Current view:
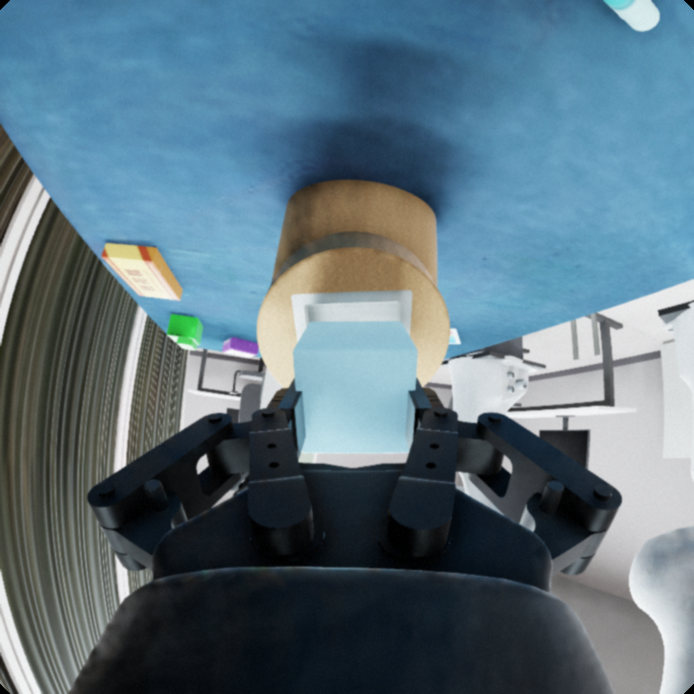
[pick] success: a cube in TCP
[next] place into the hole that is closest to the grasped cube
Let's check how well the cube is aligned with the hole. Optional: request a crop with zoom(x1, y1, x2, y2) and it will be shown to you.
zoom(250, 260, 460, 470)
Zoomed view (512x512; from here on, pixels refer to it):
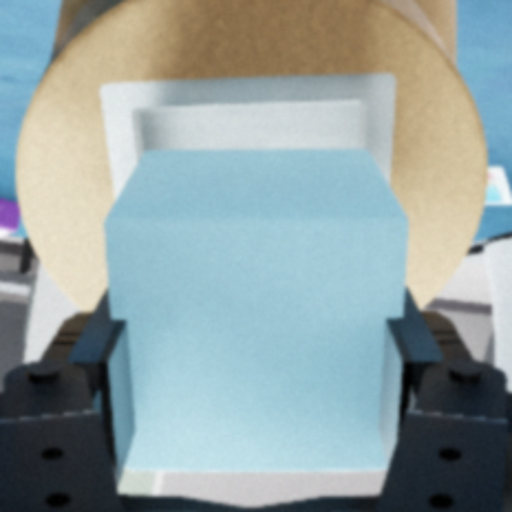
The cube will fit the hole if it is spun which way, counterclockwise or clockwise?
counterclockwise
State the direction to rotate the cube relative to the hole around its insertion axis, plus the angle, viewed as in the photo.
counterclockwise, 2°
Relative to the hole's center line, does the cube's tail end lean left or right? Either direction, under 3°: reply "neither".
neither
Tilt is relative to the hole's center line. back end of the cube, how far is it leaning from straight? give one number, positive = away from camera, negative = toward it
-17°
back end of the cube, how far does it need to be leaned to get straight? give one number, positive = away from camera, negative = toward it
+17°
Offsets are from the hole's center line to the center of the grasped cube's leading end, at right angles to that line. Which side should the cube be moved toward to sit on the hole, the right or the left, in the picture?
left
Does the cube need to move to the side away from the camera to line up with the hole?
No
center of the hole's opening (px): (252, 202)
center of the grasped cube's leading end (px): (257, 254)
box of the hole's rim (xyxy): [130, 100, 366, 291]
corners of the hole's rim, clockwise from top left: (130, 108), (366, 100), (357, 284), (154, 291)
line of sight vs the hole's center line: 33°
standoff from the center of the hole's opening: 8 mm
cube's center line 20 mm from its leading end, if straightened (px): (258, 312)
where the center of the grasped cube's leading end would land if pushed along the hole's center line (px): (256, 234)
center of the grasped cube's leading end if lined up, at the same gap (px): (252, 222)
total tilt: 17°
